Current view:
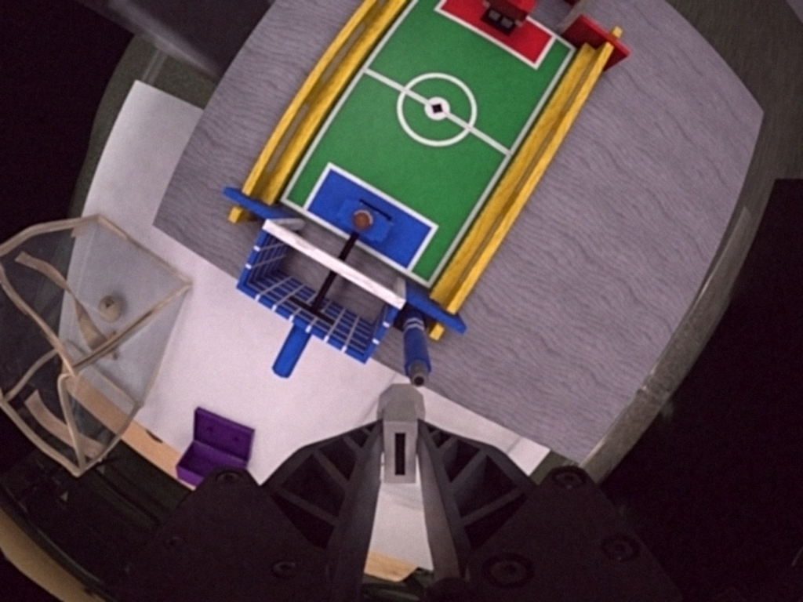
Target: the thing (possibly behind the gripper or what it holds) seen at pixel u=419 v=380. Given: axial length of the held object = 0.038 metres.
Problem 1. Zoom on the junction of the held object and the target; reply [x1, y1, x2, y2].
[350, 350, 460, 460]
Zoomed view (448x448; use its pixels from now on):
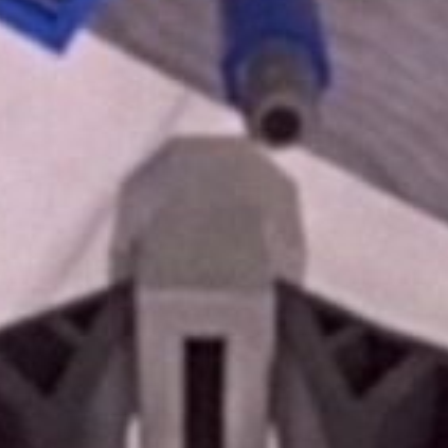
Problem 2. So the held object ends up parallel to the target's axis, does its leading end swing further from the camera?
no
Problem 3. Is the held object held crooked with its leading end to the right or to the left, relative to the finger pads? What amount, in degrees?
0.2° left
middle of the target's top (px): [280, 124]
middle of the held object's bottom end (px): [209, 215]
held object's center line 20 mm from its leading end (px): [206, 311]
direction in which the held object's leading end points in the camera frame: [0.01, -0.11, 0.99]
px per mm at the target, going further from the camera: 8.7
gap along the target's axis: 19 mm
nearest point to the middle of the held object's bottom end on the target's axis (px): [289, 214]
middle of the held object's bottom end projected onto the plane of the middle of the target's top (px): [209, 125]
